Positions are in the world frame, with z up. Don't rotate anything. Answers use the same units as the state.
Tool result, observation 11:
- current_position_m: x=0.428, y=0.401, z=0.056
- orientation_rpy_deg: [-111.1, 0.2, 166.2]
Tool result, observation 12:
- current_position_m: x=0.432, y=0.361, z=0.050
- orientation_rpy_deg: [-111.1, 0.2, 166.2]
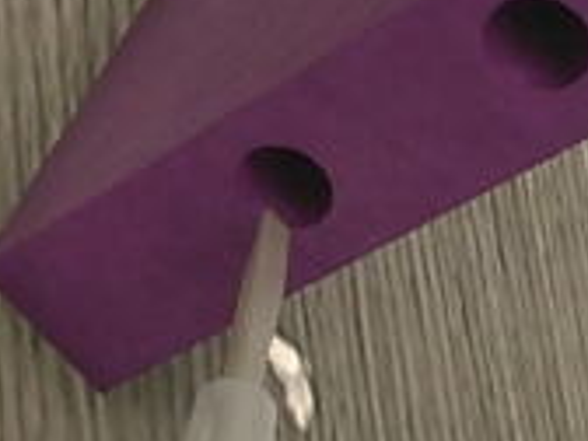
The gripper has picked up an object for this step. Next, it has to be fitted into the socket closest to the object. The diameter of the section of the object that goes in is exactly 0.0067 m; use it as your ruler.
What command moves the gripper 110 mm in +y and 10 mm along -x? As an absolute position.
x=0.422, y=0.471, z=0.050
